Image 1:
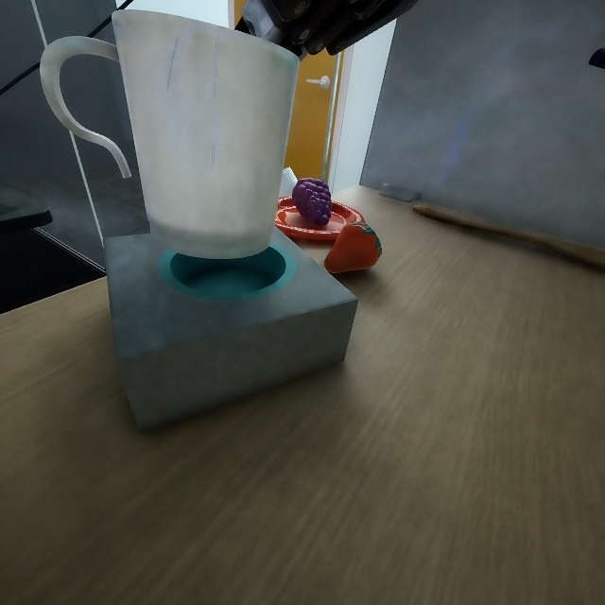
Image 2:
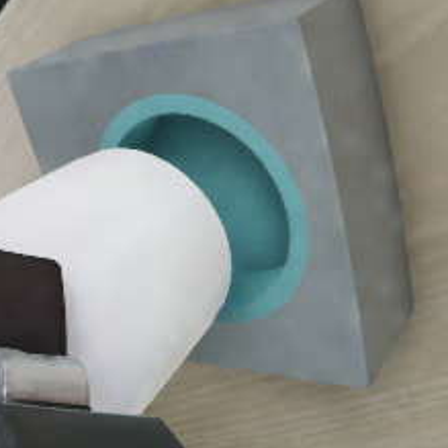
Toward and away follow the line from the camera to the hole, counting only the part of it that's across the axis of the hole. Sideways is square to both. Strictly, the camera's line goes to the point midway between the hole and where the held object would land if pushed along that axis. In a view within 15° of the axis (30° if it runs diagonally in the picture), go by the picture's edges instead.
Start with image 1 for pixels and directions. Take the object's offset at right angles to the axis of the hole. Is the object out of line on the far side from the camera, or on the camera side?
On the camera side, 3 mm.

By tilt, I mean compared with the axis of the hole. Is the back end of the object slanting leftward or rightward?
It slants rightward.

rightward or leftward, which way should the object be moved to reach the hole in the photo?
rightward

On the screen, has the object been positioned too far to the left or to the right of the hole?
It has been positioned too far to the left.

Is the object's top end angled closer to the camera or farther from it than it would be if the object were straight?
It's angled farther from the camera.

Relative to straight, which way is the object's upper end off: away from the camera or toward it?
Its upper end is off away from the camera.

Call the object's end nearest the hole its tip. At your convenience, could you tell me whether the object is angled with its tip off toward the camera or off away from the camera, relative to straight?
Toward
